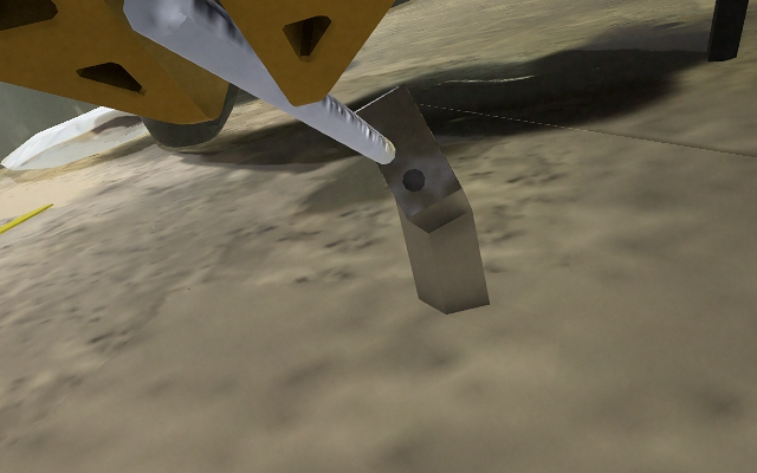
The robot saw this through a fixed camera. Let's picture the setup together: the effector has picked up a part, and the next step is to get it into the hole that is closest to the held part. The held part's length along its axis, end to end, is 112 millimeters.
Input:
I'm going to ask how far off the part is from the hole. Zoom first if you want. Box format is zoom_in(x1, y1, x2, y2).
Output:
zoom_in(310, 90, 440, 220)
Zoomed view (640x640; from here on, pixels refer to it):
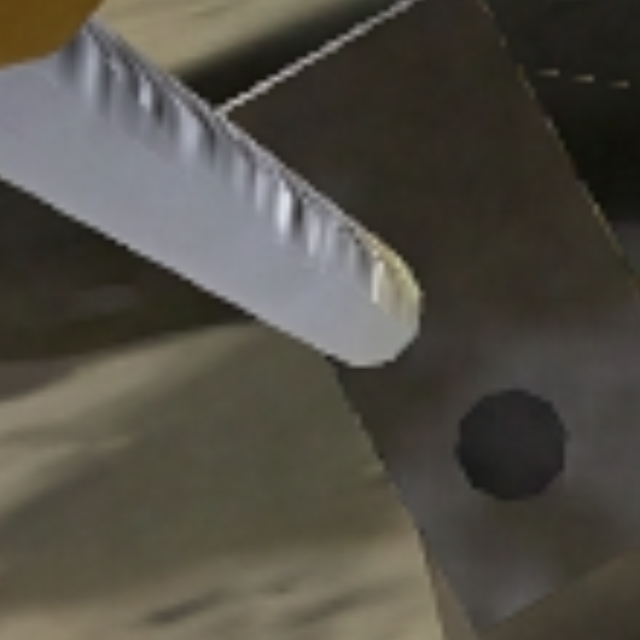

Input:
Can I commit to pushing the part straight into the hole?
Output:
No. Tilt the part's back end 5° toward the top of the picture, pivoting on its leading end. Shift the part 3 mm right and 2 mm toward the bottom of the picture. Then guide it straight in.
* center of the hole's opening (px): (511, 445)
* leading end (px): (364, 307)
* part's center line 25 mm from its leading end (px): (264, 240)
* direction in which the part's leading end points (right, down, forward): [0.18, -0.01, 0.98]
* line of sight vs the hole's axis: 12°

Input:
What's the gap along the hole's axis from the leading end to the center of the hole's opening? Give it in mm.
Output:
Can't tell exactly from nearly end-on: probably 26 to 47 mm. A side view would help.
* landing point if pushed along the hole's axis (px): (460, 410)
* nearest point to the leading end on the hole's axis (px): (424, 348)
